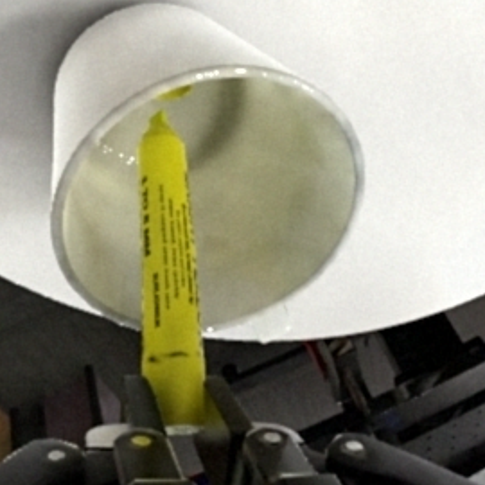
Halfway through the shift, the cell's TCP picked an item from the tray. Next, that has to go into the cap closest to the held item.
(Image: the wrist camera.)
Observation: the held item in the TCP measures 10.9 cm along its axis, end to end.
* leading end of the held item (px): (158, 110)
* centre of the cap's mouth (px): (170, 90)
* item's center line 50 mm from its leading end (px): (168, 238)
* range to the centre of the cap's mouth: 21.1 cm
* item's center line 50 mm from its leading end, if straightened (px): (181, 249)
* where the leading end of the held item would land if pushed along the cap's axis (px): (156, 97)
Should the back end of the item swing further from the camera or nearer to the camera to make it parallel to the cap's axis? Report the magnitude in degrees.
further, 14°
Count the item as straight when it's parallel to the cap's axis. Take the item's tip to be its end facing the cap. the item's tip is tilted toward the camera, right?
no
